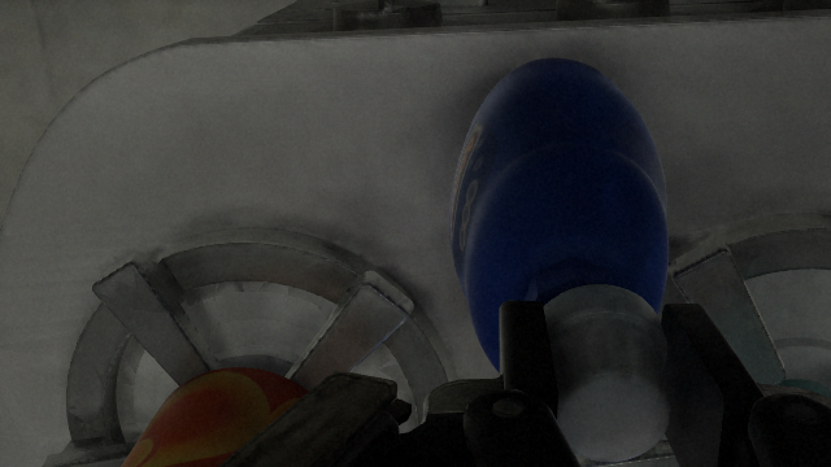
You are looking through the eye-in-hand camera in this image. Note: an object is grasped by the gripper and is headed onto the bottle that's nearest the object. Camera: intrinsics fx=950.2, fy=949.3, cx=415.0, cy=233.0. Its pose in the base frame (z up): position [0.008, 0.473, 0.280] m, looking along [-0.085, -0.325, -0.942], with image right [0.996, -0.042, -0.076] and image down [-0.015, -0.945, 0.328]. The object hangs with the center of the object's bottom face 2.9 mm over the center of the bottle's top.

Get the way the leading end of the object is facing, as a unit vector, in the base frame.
[-0.03, 0.13, -0.99]
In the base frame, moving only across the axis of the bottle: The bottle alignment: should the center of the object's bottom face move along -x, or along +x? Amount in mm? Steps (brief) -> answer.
Move right ≈ -2.7 mm, along [0.98, 0.21, 0.00]
Move to the far side ≈ -2.2 mm, along [0.21, -0.98, 0.00]
x: -2.7 × 0.98 + -2.2 × 0.21 = -3.1 mm
=> -x, 3.1 mm
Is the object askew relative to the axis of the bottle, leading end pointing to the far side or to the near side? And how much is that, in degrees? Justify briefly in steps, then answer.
If it were straight, the object would be seen about 26° from end-on
It's seen about 34° from end-on
Its tail end leans 34 - 26 = 8° to the far side, so its leading end points to the near side
=> near side, 8 deg
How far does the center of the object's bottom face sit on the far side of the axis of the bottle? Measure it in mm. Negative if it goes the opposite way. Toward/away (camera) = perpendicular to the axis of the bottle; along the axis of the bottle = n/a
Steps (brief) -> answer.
Leading end at (594,340), bottle at (576,326)
Gap along the axis ≈ 2.9 mm
Pushed straight on, it lands at (593,333)
Its miss has a component of 10.5 px to the far side
Scale that way ≈ 4.85 px/mm
Offset = 10.5 / 4.85 = 2.2 mm
=> +2.2
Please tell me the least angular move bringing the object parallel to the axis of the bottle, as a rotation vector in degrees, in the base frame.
[-8, -2, 0]
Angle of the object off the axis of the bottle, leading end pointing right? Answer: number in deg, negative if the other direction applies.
0
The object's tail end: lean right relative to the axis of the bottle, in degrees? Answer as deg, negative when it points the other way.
0
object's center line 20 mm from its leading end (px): (609,406)
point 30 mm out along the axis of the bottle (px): (592,406)
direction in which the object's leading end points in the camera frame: [0.04, -0.45, 0.89]
